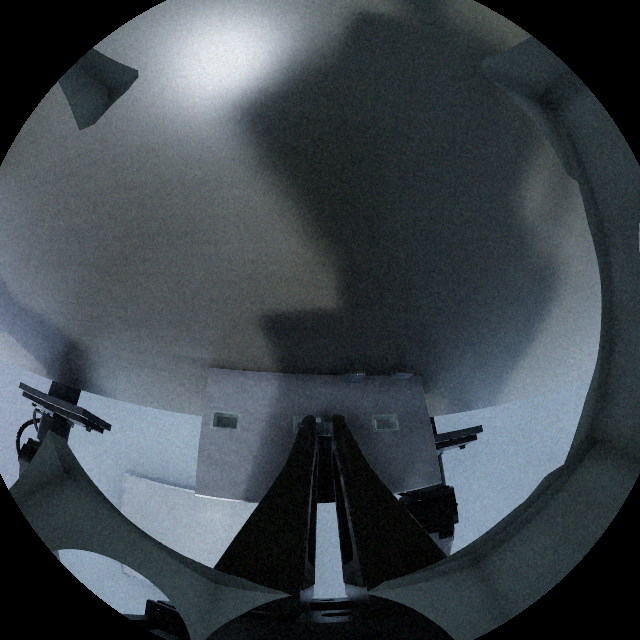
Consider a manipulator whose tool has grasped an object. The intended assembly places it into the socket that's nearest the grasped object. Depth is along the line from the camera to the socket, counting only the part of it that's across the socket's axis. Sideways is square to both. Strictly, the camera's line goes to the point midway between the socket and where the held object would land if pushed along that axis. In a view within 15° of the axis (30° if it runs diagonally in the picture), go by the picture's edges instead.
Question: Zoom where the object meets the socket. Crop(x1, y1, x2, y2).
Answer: crop(270, 380, 370, 480)
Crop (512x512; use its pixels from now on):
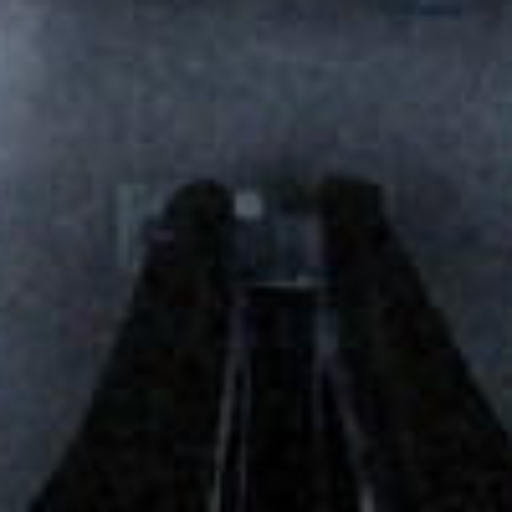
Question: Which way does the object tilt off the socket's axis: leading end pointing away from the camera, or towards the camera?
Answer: Away
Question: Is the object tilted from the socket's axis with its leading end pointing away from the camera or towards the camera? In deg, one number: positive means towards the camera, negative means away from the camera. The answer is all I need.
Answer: -16
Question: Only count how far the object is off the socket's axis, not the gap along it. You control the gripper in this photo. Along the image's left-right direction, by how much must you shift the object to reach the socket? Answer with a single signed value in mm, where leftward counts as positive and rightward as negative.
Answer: +7 mm
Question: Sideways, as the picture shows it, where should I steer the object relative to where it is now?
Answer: Further left
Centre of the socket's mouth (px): (197, 231)
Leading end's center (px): (274, 254)
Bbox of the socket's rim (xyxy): [133, 193, 262, 269]
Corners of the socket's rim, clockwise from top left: (133, 193), (259, 194), (262, 269), (134, 268)
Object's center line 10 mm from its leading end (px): (275, 253)
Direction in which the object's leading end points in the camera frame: [0.00, 0.44, 0.90]
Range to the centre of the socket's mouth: 11.7 cm
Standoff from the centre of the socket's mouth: 4 mm
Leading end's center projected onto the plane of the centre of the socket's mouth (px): (267, 262)
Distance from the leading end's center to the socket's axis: 7 mm
